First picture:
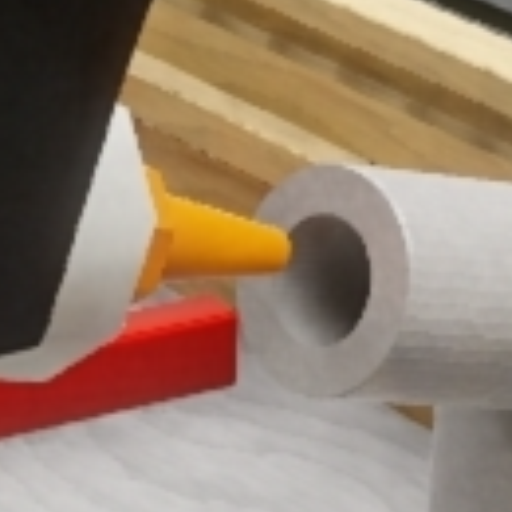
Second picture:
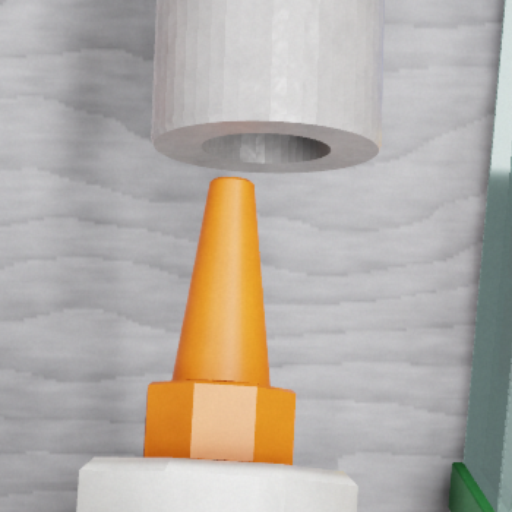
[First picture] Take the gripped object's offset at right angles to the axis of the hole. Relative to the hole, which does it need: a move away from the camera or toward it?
toward
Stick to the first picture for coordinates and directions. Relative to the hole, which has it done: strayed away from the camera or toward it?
away
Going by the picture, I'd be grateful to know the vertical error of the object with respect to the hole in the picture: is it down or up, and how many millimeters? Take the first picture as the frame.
Up, 2 mm
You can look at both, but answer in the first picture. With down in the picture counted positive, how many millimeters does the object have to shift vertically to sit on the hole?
2 mm
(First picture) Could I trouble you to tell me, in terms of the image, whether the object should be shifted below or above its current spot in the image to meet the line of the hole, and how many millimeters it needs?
Below, 2 mm
